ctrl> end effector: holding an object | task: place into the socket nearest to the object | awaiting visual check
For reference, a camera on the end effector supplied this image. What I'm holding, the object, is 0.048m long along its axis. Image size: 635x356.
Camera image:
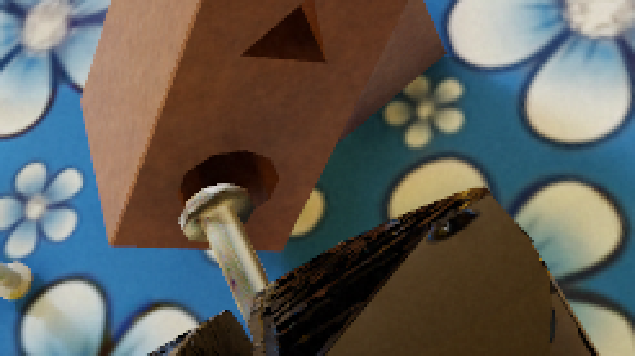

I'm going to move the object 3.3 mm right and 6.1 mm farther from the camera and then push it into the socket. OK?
Not yet. Swing the object's rear end 7° left and 7° closer to the camera, pivoting on its leading end. Then make that move, and slide it straight in.
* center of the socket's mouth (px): [228, 186]
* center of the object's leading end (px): [210, 200]
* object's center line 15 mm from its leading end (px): [248, 281]
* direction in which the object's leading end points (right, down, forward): [-0.34, -0.68, 0.65]
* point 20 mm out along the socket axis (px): [260, 287]
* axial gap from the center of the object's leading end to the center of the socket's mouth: 6.7 mm
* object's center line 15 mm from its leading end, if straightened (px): [234, 279]
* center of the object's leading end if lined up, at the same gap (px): [238, 218]
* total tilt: 10°
